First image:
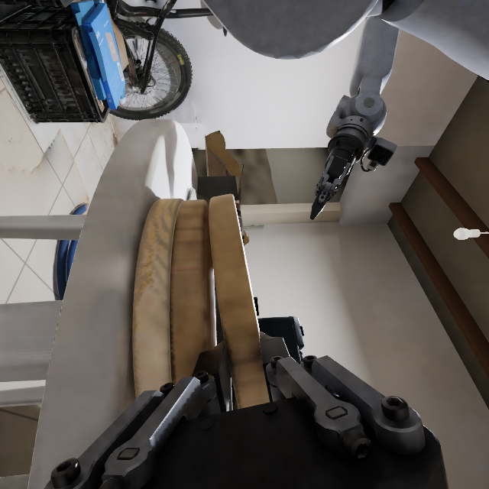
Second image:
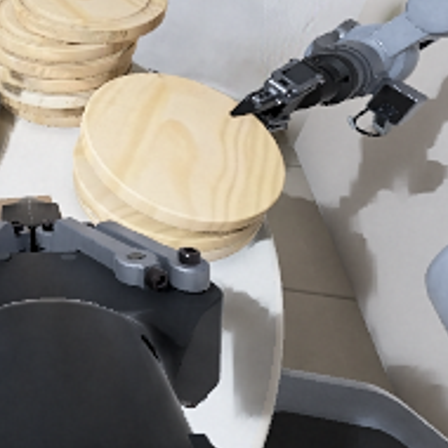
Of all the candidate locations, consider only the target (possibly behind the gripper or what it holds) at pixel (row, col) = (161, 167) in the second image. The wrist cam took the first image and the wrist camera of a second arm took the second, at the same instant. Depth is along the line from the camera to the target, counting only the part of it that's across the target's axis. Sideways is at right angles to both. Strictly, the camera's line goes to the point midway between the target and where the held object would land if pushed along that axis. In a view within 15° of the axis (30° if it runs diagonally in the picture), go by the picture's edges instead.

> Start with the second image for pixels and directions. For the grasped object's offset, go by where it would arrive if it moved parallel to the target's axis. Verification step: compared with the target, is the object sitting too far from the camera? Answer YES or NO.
YES

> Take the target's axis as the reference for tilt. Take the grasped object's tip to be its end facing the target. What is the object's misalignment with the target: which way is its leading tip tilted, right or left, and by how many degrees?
Left, 9 degrees

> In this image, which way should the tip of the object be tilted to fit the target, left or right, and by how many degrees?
Right, 9 degrees

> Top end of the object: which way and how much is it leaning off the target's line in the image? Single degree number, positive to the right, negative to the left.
9°

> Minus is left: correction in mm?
-4.2 mm

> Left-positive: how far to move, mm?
4.2 mm

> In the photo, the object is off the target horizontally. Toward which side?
The right side
